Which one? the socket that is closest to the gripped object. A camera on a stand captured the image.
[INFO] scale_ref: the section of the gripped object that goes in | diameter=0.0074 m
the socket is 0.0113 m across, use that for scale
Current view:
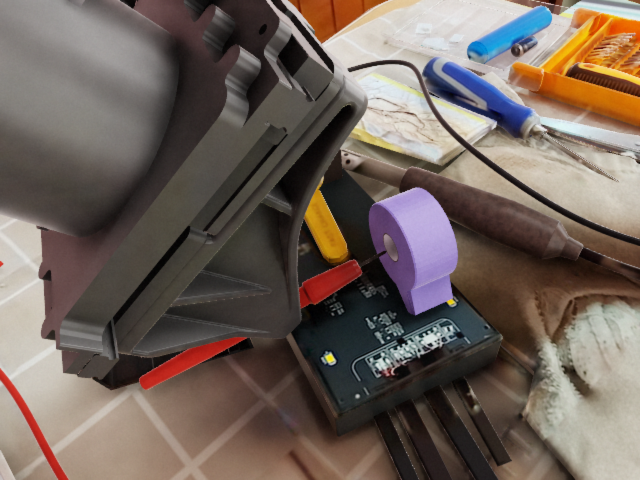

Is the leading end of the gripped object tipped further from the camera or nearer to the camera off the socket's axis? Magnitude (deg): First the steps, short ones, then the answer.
If it were straight, the gripped object would be seen about 70° from end-on
It's seen about 85° from end-on
Its back end leans 85 - 70 = 15° further from the camera, so its leading end points nearer to the camera
Answer: nearer, 15 deg
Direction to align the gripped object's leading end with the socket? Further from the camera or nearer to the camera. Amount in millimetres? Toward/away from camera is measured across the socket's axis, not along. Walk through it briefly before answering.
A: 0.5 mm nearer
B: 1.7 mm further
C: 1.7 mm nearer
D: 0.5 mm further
Leading end at (387, 250), socket at (390, 247)
Gap along the axis ≈ 1.0 mm
Pushed straight in, it lands at (389, 249)
Its miss has a component of 1.5 px further from the camera
Scale that way ≈ 0.86 px/mm
Offset = 1.5 / 0.86 = 1.7 mm
Answer: C
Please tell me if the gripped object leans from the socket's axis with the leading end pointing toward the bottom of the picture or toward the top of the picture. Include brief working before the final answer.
Leading end at (387, 250)
50 mm back along its center line: (278, 310)
If it were straight, that would be at (272, 297)
The difference has a component of 13.9 px toward the bottom of the picture
At about 2.57 px/mm, that's 13.9 / 2.57 = 5.4 mm
Its back end leans asin(5.4 / 50) = 6° that way, so its leading end points toward the top of the picture
Answer: up
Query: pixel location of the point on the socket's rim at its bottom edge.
(396, 260)
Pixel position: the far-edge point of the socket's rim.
(386, 249)
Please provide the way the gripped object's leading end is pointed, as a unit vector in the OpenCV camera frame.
[0.88, -0.48, -0.01]
